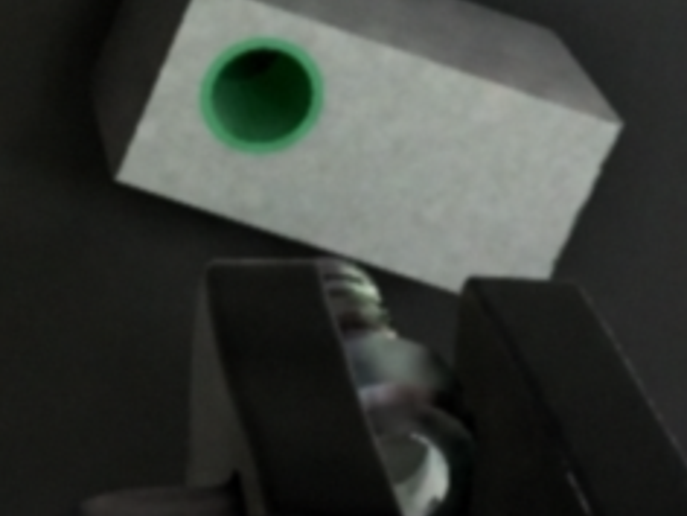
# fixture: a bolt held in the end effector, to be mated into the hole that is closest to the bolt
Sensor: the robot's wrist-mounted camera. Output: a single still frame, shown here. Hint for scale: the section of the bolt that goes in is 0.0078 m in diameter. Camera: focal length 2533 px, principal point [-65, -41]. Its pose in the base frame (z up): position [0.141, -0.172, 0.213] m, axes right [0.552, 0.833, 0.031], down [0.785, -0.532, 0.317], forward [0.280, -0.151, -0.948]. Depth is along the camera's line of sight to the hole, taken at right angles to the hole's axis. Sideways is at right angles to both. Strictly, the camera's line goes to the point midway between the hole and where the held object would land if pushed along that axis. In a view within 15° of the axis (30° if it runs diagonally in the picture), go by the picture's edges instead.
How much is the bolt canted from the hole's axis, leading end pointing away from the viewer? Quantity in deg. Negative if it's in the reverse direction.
0
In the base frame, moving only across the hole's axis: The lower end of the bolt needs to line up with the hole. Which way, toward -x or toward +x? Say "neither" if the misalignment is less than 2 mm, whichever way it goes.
-x
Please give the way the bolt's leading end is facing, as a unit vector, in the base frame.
[-0.01, 0.00, -1.00]
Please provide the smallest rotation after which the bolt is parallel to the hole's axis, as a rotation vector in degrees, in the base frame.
[0, 0, 0]
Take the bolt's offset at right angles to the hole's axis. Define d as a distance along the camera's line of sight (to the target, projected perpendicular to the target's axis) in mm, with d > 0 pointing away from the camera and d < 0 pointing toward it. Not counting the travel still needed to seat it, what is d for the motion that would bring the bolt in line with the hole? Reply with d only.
-4
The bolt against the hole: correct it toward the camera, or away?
toward the camera
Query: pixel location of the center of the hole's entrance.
[261, 96]
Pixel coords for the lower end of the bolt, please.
[324, 307]
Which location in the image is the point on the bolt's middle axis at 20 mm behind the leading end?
[381, 447]
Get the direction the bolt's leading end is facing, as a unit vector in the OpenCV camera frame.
[-0.04, -0.32, 0.95]
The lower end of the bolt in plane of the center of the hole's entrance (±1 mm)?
No
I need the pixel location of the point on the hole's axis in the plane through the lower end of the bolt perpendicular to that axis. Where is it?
[328, 257]
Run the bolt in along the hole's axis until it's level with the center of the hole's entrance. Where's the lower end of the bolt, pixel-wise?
[258, 140]
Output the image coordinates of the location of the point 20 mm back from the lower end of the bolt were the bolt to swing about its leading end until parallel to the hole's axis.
[379, 446]
